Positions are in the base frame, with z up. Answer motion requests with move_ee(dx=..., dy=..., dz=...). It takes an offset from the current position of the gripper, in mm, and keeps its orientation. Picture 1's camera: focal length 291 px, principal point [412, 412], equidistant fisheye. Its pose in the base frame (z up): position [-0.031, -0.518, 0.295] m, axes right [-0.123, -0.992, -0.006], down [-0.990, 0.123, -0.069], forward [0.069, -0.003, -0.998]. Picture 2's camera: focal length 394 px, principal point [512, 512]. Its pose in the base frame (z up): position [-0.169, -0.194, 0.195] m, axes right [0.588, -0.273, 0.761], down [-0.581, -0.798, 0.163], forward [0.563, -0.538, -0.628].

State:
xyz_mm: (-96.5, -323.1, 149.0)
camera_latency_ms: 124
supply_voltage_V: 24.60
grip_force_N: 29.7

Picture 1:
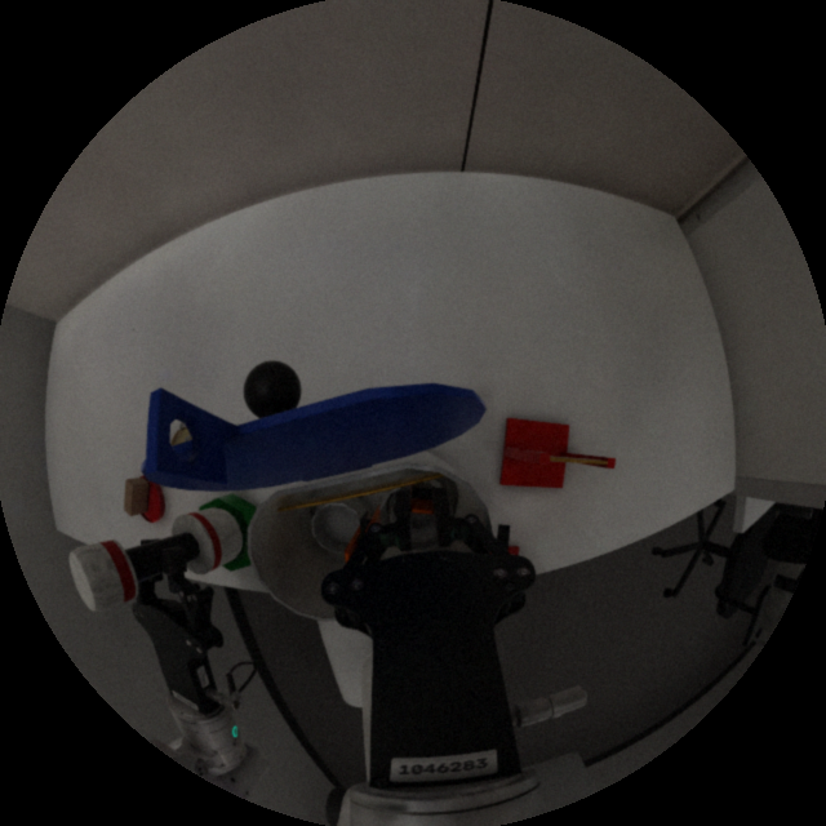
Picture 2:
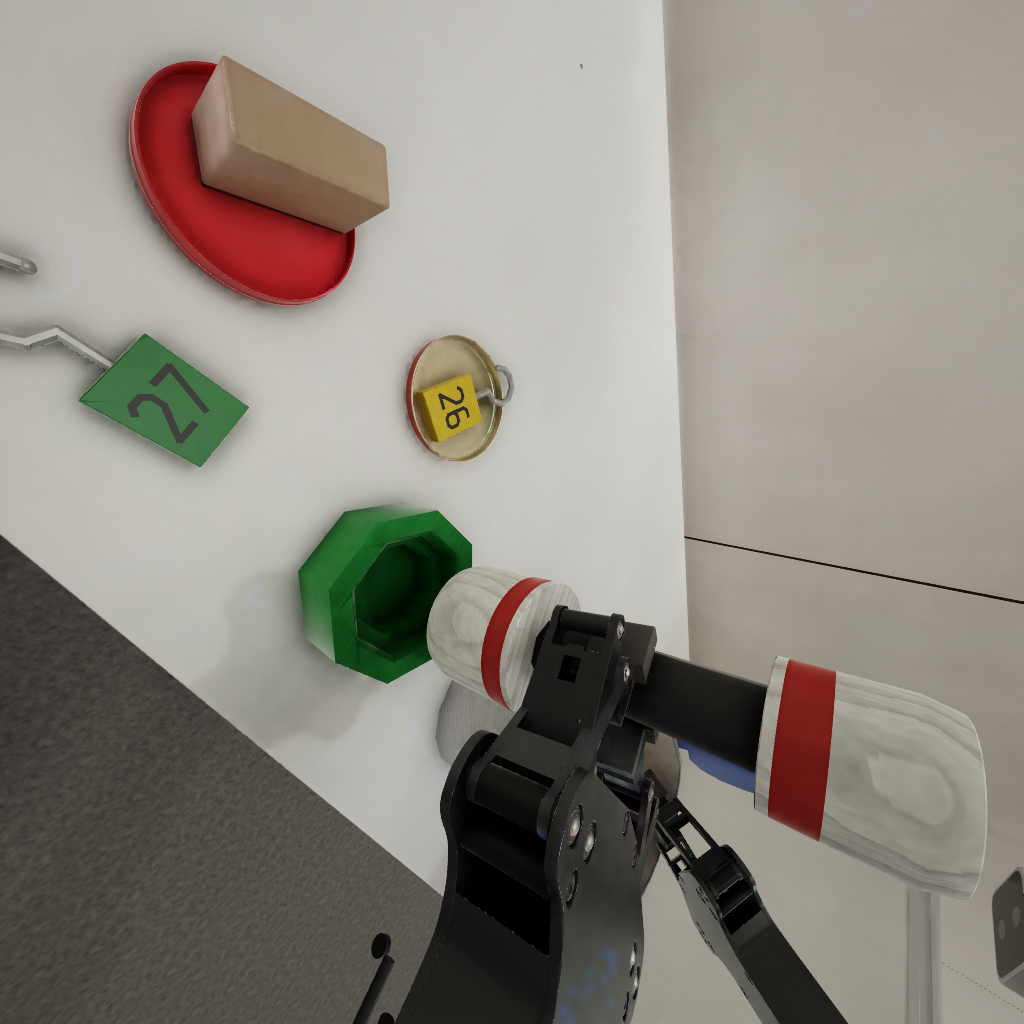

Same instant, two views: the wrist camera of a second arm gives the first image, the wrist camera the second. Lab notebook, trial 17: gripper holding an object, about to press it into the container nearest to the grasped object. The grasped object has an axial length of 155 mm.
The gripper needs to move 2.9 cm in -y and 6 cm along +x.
move_ee(dx=60.0, dy=-29.0, dz=0.0)
